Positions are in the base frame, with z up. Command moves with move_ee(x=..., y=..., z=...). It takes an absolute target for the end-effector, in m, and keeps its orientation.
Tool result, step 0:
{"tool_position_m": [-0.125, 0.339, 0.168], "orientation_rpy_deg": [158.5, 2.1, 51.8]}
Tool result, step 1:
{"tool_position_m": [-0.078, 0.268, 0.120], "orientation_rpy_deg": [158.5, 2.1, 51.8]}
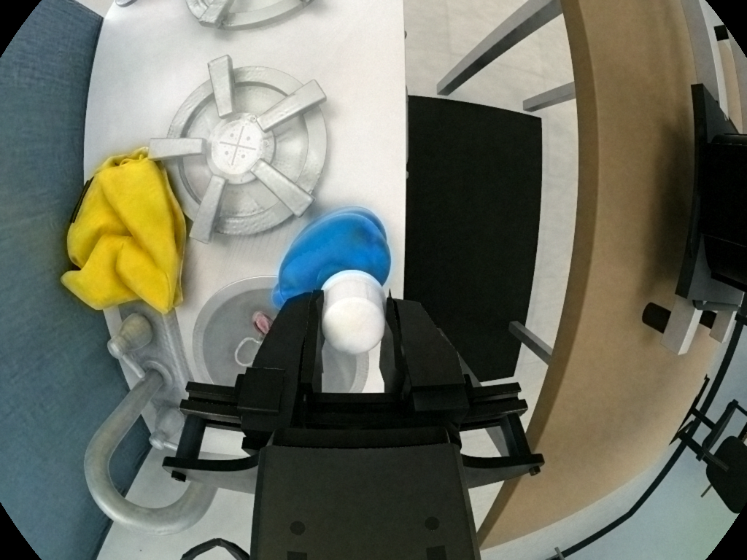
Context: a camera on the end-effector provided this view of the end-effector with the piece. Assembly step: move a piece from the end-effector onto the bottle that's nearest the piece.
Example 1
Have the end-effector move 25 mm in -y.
move_ee(x=-0.078, y=0.243, z=0.120)
